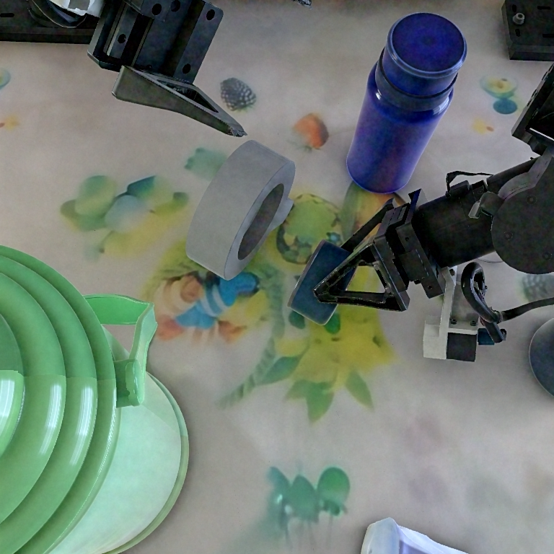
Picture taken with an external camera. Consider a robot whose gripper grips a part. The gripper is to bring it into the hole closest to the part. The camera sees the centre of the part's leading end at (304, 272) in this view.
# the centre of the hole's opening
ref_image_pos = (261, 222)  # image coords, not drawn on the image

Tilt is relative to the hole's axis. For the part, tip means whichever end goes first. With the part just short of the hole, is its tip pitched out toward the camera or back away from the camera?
Out toward the camera
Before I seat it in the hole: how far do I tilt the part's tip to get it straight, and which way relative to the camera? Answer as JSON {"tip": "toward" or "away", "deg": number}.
{"tip": "away", "deg": 3}
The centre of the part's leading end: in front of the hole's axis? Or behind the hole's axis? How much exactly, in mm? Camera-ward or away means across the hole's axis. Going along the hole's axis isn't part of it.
Unclear from this view: probably between 27.0 mm behind and 44.0 mm behind. I'd look again from closer, or from another side.
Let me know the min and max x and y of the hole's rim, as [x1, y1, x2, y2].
[237, 183, 283, 259]
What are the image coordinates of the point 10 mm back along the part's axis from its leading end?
(314, 277)
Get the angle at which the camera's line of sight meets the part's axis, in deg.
87
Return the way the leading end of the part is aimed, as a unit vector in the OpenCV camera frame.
[-0.87, -0.48, 0.09]
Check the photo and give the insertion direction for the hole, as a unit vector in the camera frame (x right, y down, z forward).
[-0.85, -0.50, 0.14]
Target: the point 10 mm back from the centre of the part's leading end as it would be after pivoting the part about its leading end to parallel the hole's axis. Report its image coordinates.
(313, 277)
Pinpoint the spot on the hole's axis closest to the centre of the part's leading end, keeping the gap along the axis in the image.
(311, 251)
